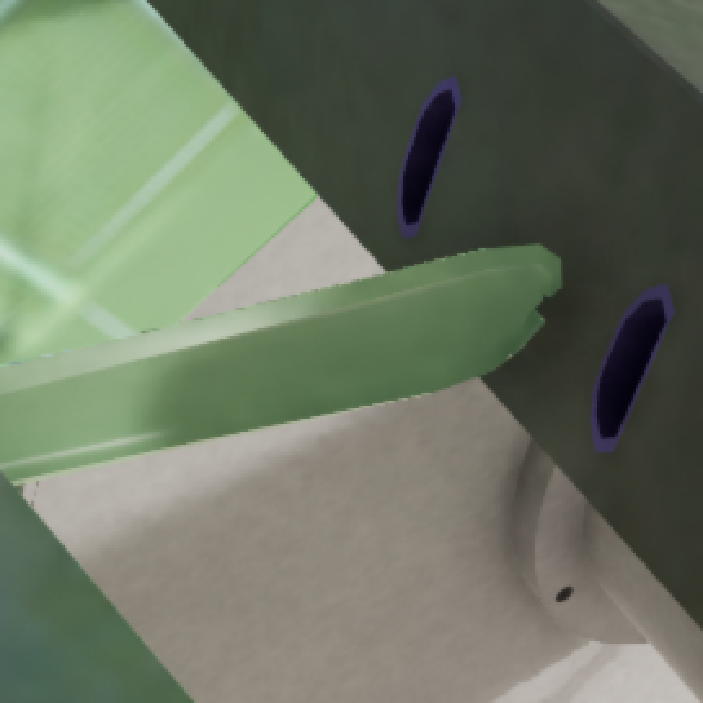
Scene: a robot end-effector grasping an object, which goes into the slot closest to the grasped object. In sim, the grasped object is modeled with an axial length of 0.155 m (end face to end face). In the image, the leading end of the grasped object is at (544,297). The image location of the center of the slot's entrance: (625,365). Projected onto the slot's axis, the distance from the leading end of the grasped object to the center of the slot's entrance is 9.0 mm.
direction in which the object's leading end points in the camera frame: [0.63, -0.17, 0.76]
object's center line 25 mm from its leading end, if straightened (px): (305,331)
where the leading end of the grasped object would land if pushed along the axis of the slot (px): (620,286)
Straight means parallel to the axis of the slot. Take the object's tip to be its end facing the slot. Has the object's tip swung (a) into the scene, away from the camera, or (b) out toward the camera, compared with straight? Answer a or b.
a
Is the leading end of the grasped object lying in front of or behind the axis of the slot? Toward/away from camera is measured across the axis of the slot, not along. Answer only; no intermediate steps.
in front
